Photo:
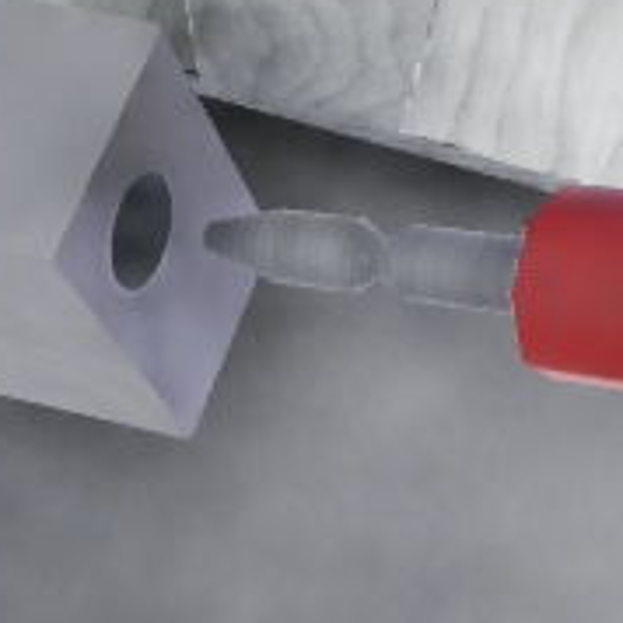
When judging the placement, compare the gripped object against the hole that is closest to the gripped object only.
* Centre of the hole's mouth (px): (142, 231)
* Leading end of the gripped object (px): (211, 236)
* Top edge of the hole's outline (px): (155, 172)
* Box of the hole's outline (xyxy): [110, 172, 171, 289]
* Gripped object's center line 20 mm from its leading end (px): (417, 263)
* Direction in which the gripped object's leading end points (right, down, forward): [-0.91, -0.12, 0.40]
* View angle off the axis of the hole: 63.3 degrees
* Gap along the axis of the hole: 6.2 mm
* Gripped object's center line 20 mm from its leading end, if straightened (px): (436, 284)
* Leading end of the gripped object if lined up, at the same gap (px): (209, 245)
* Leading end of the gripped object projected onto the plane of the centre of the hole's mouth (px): (143, 222)

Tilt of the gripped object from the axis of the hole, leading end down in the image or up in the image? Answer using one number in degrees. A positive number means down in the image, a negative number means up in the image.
3.8

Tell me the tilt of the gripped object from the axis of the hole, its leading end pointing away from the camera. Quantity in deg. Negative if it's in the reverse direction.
13.1
